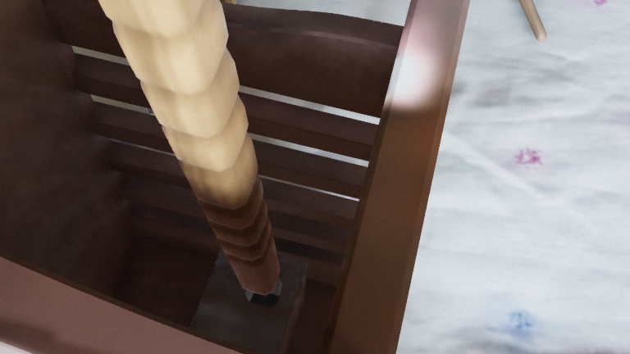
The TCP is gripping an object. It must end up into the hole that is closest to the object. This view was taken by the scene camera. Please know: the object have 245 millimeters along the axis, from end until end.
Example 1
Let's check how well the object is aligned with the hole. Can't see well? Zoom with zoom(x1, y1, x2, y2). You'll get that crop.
zoom(140, 124, 370, 354)
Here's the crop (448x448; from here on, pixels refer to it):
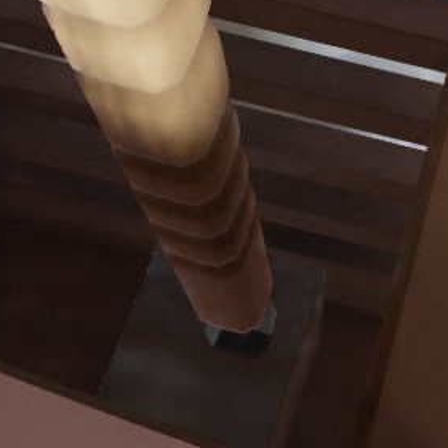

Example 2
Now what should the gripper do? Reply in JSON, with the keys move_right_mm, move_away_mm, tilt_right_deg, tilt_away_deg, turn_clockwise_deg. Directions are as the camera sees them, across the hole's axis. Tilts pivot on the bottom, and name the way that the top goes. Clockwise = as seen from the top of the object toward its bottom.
{"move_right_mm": 0.7, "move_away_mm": 8.7, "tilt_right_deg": 3, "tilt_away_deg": 8, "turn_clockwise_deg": 0}

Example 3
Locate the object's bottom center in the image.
(233, 295)

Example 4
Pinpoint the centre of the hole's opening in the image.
(240, 322)

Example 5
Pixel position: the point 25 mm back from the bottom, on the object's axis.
(211, 233)

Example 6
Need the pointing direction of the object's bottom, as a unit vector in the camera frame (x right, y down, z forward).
[0.00, 0.33, 0.94]

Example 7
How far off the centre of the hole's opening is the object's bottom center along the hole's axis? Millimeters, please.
33 mm

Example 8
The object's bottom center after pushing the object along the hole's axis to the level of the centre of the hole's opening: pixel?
(238, 392)
